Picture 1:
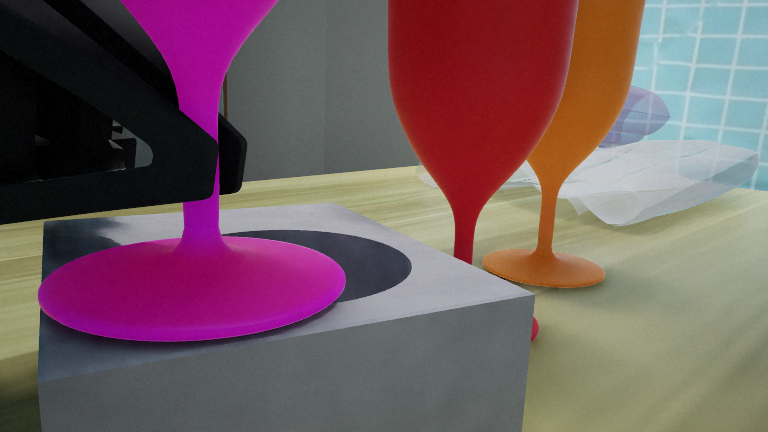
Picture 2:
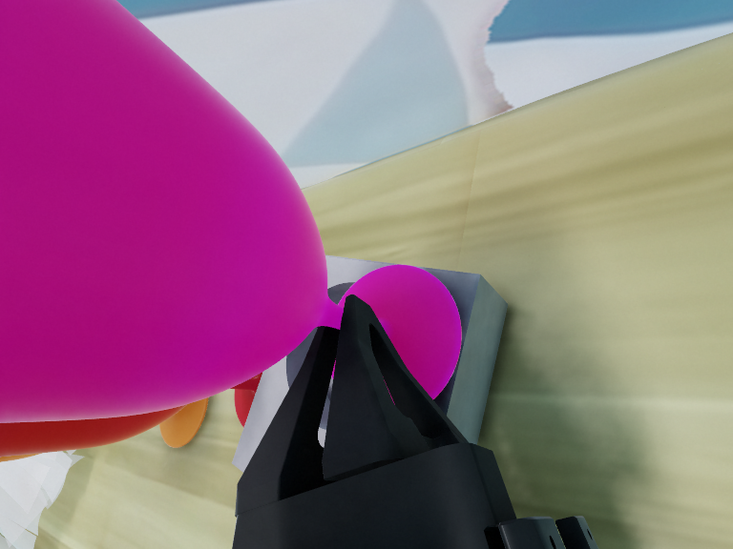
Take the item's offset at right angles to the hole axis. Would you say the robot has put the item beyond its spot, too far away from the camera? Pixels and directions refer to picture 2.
No
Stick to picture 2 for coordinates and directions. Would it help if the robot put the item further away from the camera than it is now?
Yes
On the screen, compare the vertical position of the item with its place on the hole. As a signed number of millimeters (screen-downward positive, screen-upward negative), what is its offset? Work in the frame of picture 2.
-14.5 mm
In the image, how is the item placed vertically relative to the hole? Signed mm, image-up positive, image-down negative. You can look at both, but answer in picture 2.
+14.5 mm
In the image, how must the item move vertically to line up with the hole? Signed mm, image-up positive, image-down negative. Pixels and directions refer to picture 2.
-14.5 mm
